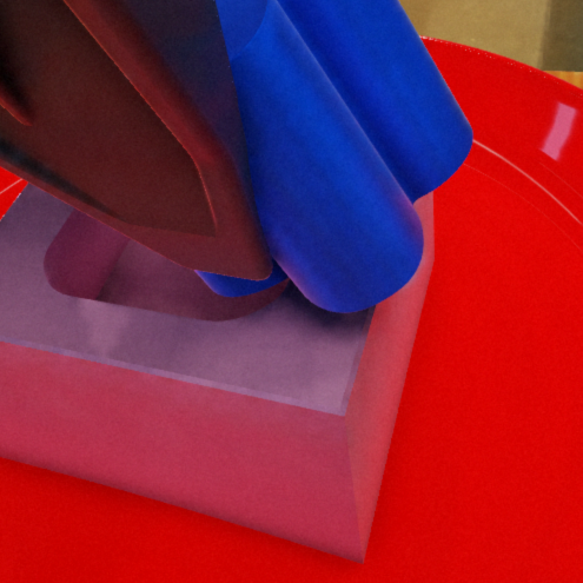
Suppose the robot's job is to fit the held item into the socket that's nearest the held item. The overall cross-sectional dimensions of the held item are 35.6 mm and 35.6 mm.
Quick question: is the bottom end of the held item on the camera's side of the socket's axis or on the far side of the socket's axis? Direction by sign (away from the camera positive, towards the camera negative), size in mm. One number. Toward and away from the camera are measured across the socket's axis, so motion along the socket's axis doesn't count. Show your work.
Bottom at (332, 204), socket at (185, 216)
Gap along the axis ≈ 8.9 mm
Pushed straight in, it lands at (337, 248)
Its miss has a component of 57.7 px towards the camera
Scale that way ≈ 4.3 px/mm
Offset = 57.7 / 4.3 = 13.4 mm
Final answer: -13.4
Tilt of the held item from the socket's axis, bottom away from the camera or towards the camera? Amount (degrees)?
2 degrees towards
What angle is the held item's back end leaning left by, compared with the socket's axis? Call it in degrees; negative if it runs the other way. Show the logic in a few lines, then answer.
Bottom at (332, 204)
20 mm back along its center line: (261, 107)
If it were straight, that would be at (319, 88)
The difference has a component of 59.4 px left
At about 7.75 px/mm, that's 59.4 / 7.75 = 7.7 mm
Its back end leans asin(7.7 / 20) = 23° that way, so its bottom points right
Final answer: 23
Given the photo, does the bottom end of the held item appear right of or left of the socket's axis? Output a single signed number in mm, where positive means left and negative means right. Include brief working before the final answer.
Bottom at (332, 204), socket at (185, 216)
Gap along the axis ≈ 8.9 mm
Pushed straight in, it lands at (337, 248)
Its miss has a component of 142.8 px right
Scale that way ≈ 6.4 px/mm
Offset = 142.8 / 6.4 = 22.3 mm
Final answer: -22.3
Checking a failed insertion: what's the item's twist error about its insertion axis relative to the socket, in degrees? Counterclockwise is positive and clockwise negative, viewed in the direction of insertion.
-13°
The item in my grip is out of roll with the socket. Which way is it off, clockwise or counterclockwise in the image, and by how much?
Clockwise, by 13°.
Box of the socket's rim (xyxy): [20, 132, 340, 332]
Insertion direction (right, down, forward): [0.22, 0.78, 0.59]
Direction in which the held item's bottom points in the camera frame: [0.58, 0.66, 0.47]
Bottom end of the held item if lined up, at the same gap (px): (175, 174)
